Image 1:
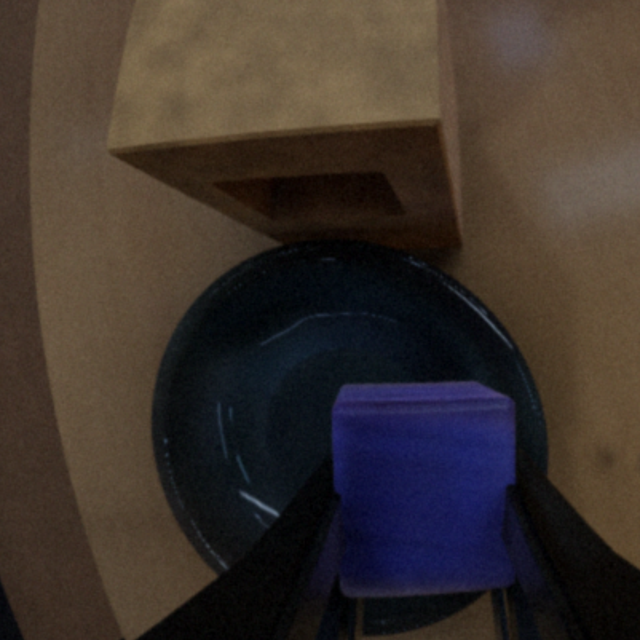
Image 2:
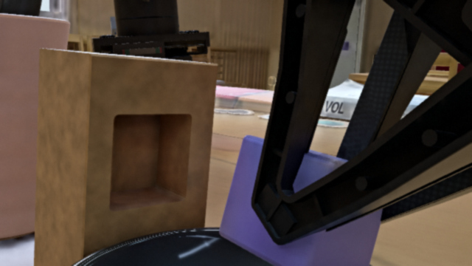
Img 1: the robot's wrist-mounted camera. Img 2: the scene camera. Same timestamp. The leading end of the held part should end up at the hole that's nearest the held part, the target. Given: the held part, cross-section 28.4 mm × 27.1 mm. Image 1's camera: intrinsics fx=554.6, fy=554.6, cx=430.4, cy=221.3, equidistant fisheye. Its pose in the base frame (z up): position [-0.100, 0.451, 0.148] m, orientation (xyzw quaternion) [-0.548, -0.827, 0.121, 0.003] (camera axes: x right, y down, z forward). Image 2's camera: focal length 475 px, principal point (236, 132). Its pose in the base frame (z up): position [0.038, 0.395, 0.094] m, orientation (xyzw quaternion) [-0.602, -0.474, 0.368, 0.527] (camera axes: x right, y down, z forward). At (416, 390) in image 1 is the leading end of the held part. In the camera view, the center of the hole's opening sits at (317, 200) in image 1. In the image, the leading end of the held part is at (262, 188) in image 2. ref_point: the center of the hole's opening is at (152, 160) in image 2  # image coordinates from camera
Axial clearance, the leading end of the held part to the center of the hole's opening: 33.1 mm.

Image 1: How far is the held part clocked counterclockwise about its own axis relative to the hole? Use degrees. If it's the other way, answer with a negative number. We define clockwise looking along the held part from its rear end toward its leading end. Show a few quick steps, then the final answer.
Across its leading end, its midline runs from (336, 391) to (495, 387)
Matched to the hole, that would run from (338, 390) to (497, 389)
So it's rolled about 12° clockwise
Answer: -12
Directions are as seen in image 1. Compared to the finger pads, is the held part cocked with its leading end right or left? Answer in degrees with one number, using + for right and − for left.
0
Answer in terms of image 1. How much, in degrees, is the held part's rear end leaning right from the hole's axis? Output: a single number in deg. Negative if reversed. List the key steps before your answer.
Leading end at (416, 390)
30 mm back along its center line: (420, 554)
If it were straight, that would be at (421, 555)
The difference has a component of 0.4 px left
At about 5.75 px/mm, that's 0.4 / 5.75 = 0.1 mm
Its rear end leans asin(0.1 / 30) = 0° that way
Answer: 0
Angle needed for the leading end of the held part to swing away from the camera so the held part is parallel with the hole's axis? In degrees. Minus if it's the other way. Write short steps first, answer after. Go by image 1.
If it were straight, the held part would be seen about 95° from end-on
It's seen about 97° from end-on
Its rear end leans 97 - 95 = 2° away from the camera, so its leading end points towards the camera
Answer: 2
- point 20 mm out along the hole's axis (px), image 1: (316, 314)
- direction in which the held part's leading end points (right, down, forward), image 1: [-0.02, -0.98, 0.19]
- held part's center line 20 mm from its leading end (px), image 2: (316, 210)
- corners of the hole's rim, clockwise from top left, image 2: (114, 114), (192, 113), (185, 200), (109, 212)
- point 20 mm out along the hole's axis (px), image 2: (190, 175)
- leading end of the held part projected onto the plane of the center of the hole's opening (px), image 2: (194, 163)
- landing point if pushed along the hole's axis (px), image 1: (412, 198)
